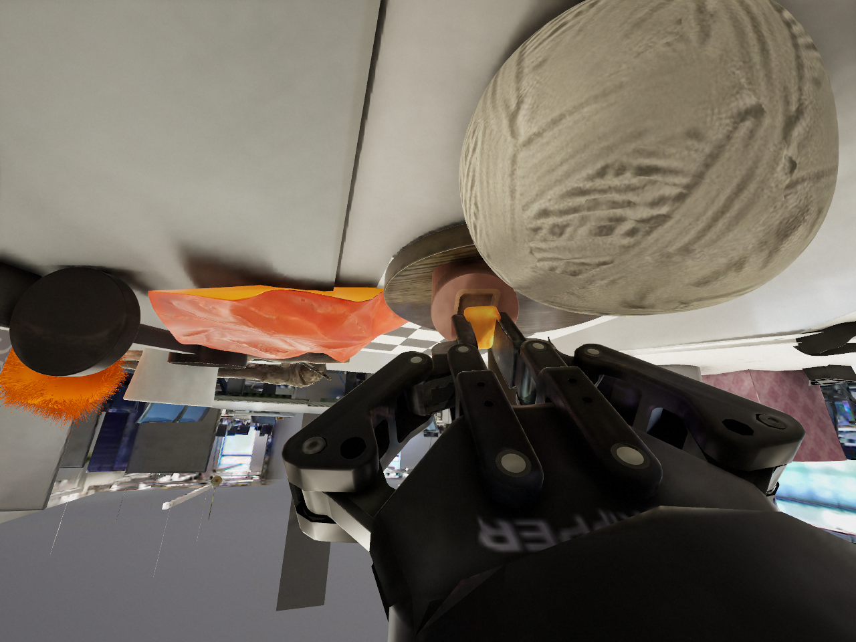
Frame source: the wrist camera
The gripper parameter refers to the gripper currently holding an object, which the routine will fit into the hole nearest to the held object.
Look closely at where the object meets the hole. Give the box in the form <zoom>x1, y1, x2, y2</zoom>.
<zoom>430, 270, 530, 370</zoom>
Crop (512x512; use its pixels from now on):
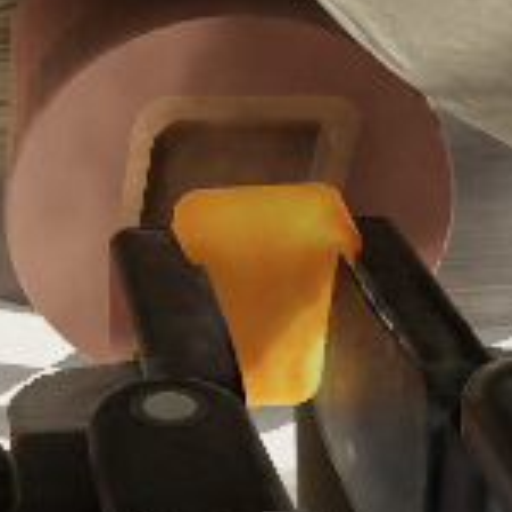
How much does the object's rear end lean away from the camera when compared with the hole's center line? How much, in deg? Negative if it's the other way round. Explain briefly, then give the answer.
Leading end at (240, 261)
10 mm back along its center line: (257, 324)
If it were straight, that would be at (249, 318)
The difference has a component of 7.7 px further from the camera
At about 8.54 px/mm, that's 7.7 / 8.54 = 0.9 mm
Its rear end leans asin(0.9 / 10) = 5° that way, so its leading end points nearer to the camera
Final answer: 5
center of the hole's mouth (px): (228, 218)
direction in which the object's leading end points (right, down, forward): [-0.04, -0.60, 0.80]
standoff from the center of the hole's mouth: 9.2 mm
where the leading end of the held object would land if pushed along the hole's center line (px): (233, 214)
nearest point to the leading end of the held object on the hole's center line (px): (235, 265)
